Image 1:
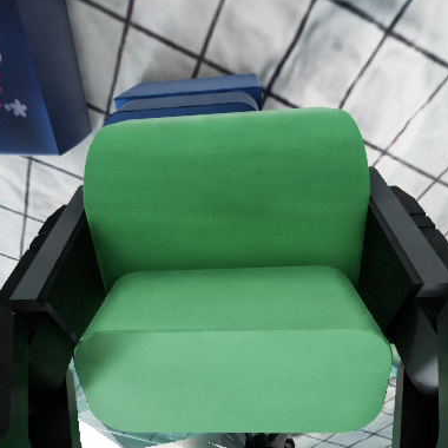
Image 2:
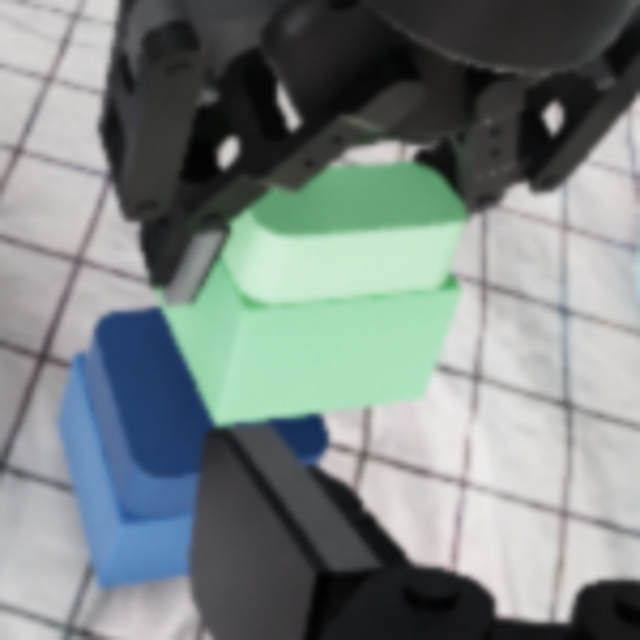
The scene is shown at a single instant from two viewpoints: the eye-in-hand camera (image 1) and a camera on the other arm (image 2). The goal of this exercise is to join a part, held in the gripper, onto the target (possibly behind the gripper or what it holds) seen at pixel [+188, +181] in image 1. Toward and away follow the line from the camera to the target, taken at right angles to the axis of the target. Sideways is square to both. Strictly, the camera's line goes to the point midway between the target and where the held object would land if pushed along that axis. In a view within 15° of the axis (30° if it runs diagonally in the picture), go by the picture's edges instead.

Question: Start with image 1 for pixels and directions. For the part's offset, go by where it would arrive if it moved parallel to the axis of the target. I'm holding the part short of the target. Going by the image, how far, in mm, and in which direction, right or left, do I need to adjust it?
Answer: 16 mm, left
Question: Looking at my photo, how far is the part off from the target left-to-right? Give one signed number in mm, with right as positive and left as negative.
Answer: +16 mm
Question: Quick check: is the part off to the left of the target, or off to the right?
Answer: It's off to the right.
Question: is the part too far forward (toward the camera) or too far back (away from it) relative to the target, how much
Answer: too far forward, 3 mm
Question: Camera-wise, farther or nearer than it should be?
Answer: Nearer
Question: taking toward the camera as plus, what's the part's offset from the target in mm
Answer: +3 mm
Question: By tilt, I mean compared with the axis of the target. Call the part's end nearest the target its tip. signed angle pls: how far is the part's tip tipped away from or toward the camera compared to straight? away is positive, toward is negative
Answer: +10.7°
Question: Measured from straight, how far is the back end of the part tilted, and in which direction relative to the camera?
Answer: 10.7°, toward the camera
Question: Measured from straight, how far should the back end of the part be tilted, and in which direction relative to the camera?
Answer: 10.7°, away from the camera
